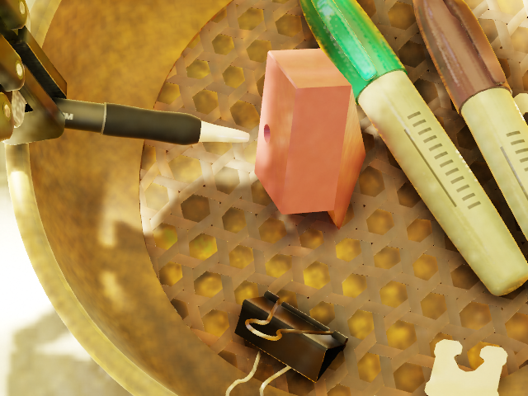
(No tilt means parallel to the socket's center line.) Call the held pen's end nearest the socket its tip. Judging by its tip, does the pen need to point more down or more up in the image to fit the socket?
up

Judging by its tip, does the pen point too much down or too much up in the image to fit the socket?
down

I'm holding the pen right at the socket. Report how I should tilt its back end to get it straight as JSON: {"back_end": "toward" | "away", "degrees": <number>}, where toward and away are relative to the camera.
{"back_end": "toward", "degrees": 6}

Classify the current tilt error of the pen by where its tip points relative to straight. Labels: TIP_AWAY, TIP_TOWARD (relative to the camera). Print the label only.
TIP_TOWARD

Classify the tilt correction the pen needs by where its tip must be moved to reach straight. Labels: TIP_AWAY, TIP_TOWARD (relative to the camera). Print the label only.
TIP_AWAY

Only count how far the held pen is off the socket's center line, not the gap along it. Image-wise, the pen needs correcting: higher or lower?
Higher

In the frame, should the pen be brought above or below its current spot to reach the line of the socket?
Above

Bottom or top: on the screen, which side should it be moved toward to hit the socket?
top

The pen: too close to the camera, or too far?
Too close

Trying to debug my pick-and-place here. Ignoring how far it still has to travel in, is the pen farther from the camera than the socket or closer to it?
Closer

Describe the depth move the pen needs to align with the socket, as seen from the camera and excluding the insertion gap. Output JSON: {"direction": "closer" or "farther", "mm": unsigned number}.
{"direction": "farther", "mm": 1.9}
